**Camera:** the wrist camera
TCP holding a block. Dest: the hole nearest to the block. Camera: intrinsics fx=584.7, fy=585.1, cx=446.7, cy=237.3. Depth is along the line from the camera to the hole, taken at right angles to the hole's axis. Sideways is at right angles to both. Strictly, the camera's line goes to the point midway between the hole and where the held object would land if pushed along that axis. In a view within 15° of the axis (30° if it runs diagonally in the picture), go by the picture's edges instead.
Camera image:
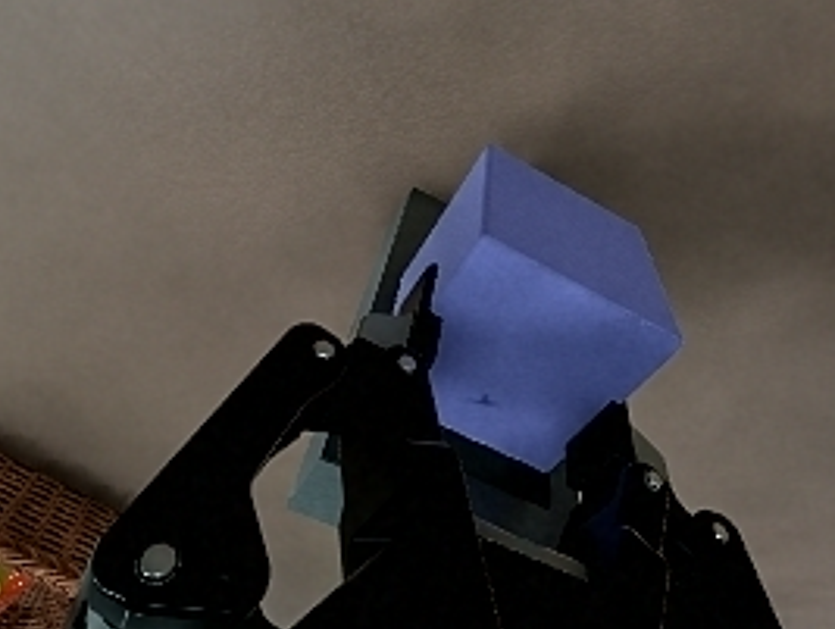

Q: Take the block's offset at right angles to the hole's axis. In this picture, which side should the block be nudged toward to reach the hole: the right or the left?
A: It should be nudged toward the right.
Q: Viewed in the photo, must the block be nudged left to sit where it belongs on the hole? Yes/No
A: No
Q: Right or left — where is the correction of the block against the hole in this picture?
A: Right
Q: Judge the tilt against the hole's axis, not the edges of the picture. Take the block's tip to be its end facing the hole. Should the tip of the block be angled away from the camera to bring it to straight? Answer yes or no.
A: yes
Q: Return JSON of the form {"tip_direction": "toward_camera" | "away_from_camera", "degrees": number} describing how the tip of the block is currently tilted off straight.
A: {"tip_direction": "toward_camera", "degrees": 4.2}
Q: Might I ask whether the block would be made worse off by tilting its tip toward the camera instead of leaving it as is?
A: Yes
